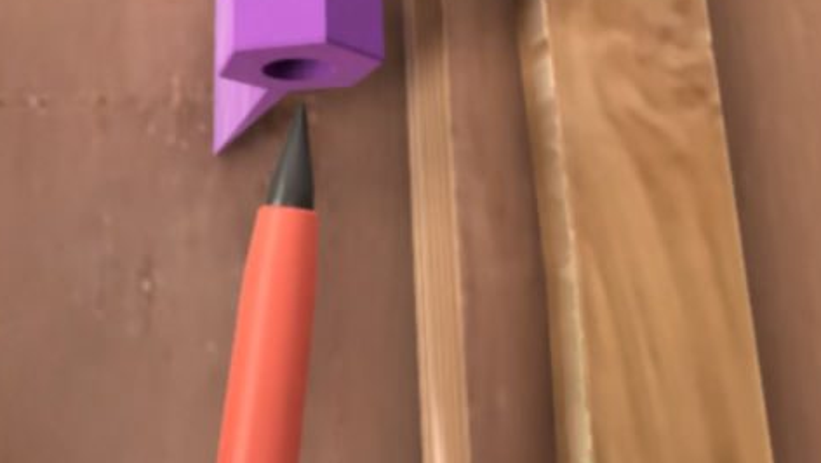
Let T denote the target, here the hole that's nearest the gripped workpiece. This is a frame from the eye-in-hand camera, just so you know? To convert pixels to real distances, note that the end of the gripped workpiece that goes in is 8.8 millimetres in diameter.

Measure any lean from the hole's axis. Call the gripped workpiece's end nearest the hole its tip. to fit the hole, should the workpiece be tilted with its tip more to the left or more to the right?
left

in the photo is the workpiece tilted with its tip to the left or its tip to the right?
right

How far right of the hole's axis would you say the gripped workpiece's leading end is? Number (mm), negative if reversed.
0.4

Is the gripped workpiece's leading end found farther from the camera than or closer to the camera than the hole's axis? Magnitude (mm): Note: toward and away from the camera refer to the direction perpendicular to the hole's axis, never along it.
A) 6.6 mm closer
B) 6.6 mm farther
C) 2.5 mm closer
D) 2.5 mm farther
C

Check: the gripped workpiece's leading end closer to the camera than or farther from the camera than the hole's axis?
Closer

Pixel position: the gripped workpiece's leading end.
[302, 102]

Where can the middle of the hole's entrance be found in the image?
[298, 70]

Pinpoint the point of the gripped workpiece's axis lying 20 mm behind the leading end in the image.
[282, 263]

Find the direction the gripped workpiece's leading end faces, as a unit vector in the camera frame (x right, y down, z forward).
[0.12, -0.97, 0.22]

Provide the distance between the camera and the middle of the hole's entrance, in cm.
8.8 cm

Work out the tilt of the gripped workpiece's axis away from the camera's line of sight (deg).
75

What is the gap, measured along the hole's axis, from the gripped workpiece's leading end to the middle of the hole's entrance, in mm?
5.0

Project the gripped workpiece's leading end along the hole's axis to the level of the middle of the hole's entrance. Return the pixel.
[301, 64]
